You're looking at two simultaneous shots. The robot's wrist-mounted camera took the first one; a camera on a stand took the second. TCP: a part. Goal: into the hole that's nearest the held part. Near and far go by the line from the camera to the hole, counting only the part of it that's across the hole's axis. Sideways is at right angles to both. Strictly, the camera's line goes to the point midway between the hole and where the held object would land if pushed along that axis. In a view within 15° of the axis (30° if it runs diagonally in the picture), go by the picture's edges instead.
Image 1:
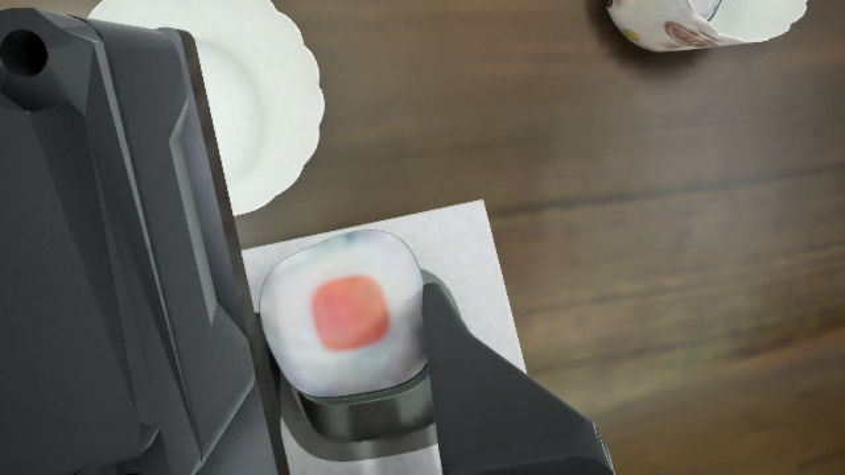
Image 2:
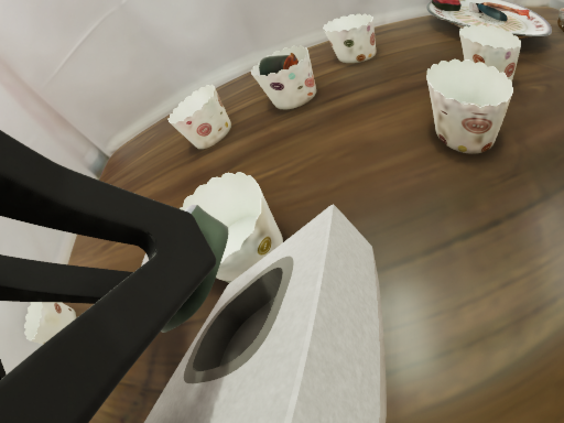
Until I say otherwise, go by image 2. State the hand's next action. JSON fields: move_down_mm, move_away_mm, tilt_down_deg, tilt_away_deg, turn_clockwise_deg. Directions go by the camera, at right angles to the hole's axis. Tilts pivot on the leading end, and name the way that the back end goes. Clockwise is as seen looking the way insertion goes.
{"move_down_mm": 0.7, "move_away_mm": -1.3, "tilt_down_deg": -10, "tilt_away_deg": 10, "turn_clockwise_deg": 0}

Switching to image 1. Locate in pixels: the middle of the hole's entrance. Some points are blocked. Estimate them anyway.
(373, 361)

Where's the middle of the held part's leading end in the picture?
(357, 325)

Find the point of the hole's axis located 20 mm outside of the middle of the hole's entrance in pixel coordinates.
(358, 324)

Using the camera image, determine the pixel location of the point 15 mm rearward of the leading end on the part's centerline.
(348, 311)

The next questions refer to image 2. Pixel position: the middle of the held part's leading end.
(194, 280)

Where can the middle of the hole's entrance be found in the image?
(235, 319)

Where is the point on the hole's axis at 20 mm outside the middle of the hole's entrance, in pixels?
(184, 275)

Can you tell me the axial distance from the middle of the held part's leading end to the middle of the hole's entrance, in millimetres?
16.7 mm

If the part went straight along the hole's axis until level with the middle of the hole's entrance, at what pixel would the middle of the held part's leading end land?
(236, 317)

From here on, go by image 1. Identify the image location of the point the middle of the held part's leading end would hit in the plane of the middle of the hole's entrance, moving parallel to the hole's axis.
(370, 355)
